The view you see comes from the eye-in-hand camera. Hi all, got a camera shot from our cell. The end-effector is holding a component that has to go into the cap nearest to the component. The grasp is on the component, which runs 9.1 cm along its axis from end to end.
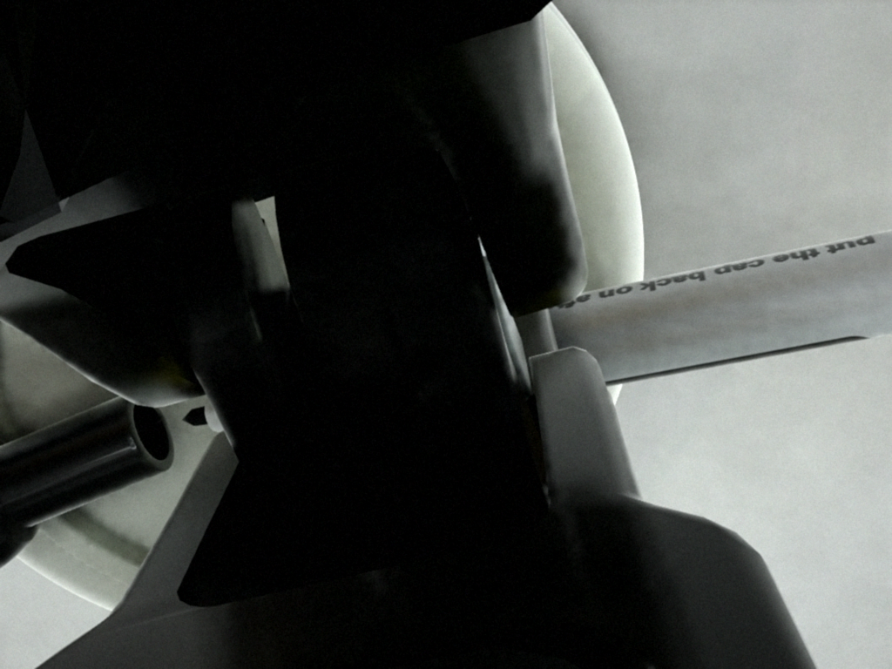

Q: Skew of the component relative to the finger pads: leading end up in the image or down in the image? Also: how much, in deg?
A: 0°
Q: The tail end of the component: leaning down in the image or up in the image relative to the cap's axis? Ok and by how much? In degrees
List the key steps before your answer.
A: Leading end at [181, 419]
50 mm back along its center line: [619, 335]
If it were straight, that would be at [595, 250]
The difference has a component of 85.7 px down in the image
At about 9.58 px/mm, that's 85.7 / 9.58 = 8.9 mm
Its tail end leans asin(8.9 / 50) = 10° that way, so its leading end points up in the image
Answer: Down, 10°
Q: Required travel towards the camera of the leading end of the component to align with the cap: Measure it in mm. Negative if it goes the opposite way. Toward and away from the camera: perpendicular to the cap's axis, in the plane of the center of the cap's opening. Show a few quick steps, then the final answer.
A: Leading end at [181, 419], cap at [151, 430]
Gap along the axis ≈ 4.6 mm
Pushed straight in, it lands at [145, 434]
Its miss has a component of 7.2 px closer to the camera
Scale that way ≈ 3.8 px/mm
Offset = 7.2 / 3.8 = 1.9 mm
Answer: -1.9
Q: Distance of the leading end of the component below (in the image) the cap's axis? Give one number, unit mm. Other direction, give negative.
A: 0.2
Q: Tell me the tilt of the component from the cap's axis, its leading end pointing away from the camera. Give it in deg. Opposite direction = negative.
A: 6
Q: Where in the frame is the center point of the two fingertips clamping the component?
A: [454, 352]
